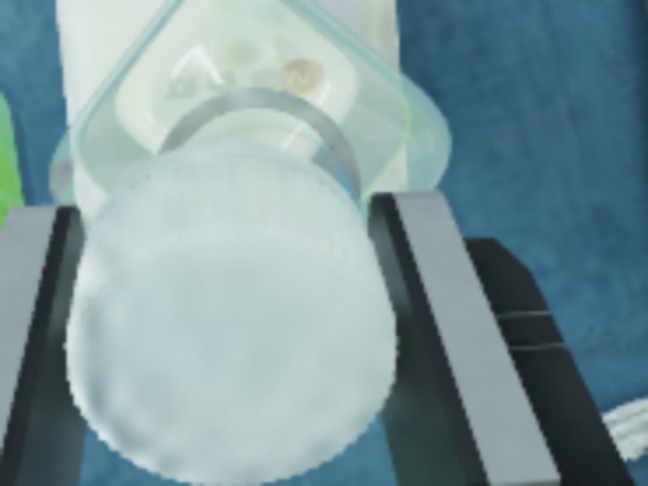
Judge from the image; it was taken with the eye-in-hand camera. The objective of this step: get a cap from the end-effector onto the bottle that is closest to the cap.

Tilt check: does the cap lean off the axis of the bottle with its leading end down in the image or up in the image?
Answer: Up
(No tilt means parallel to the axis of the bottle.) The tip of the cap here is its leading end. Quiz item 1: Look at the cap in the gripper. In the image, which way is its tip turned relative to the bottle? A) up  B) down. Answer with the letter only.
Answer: A
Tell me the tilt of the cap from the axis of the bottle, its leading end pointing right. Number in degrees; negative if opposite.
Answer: -1.0
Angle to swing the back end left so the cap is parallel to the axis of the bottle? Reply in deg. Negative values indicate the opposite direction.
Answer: 1.0
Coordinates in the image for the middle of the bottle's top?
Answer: [255, 193]
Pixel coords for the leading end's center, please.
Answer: [227, 266]
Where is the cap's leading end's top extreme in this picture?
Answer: [228, 138]
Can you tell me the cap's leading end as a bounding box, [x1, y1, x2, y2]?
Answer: [84, 138, 369, 378]
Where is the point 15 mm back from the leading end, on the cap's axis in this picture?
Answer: [232, 354]
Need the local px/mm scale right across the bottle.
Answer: 6.6
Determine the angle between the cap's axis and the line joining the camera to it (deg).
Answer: 34.0 degrees
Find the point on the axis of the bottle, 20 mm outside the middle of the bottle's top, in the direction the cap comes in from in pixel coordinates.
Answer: [262, 230]
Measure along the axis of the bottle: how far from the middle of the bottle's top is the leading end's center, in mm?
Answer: Hard to tell when looking along the axis: probably 24 to 39 mm. A look from the side would help.
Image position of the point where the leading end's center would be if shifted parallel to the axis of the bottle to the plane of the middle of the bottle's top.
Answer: [224, 192]
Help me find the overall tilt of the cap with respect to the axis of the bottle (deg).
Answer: 15.7 degrees
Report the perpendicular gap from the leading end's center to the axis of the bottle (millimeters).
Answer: 4.8 mm
